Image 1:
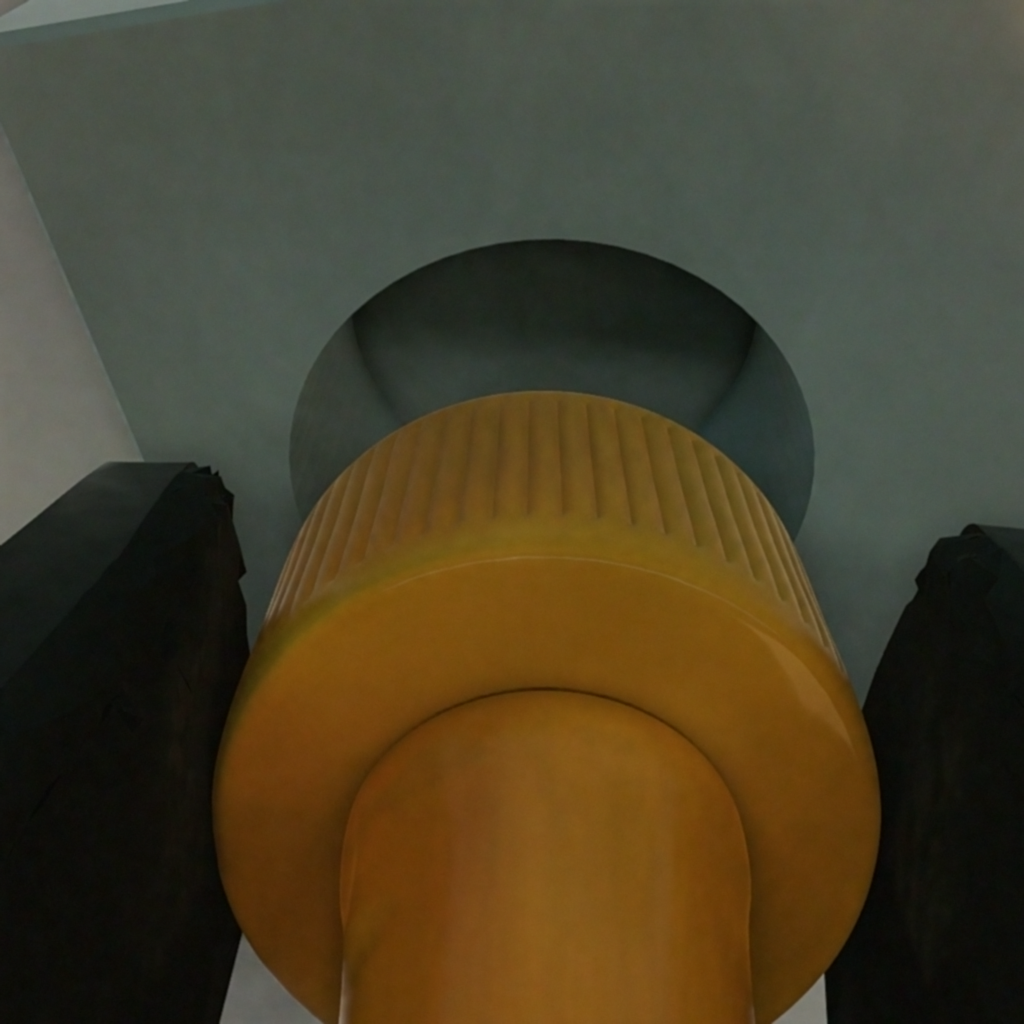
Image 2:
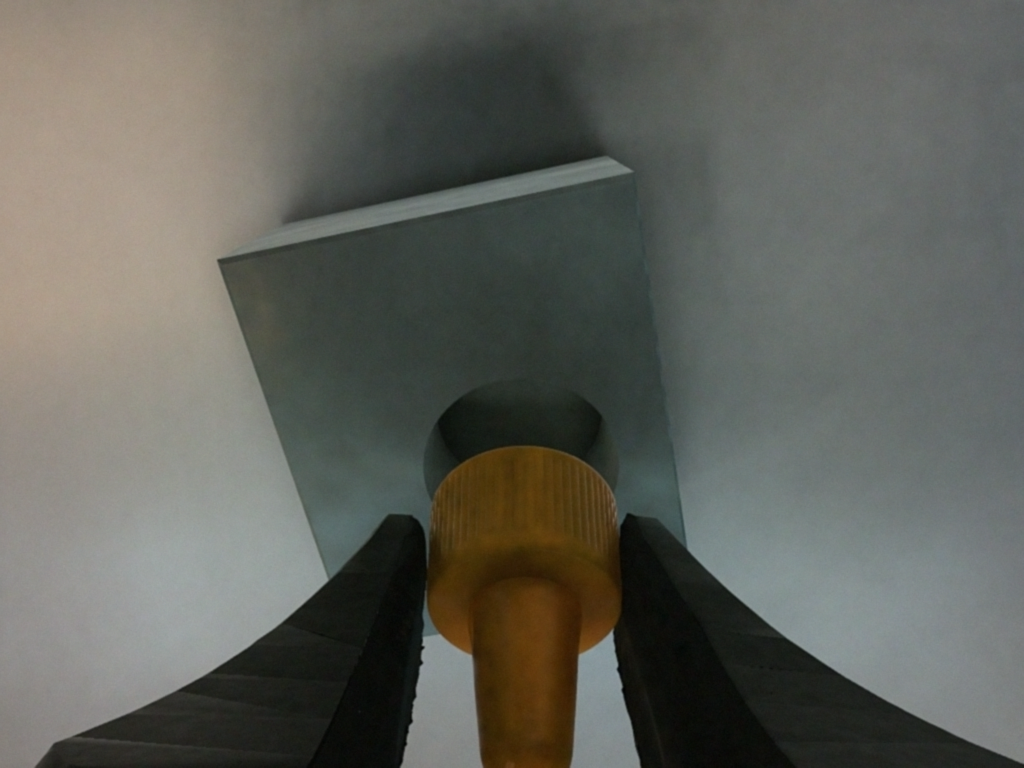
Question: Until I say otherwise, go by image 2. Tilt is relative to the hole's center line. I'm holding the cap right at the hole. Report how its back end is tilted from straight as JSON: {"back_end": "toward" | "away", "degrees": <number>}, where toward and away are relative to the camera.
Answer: {"back_end": "away", "degrees": 15}

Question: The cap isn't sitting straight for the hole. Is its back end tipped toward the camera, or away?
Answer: Away
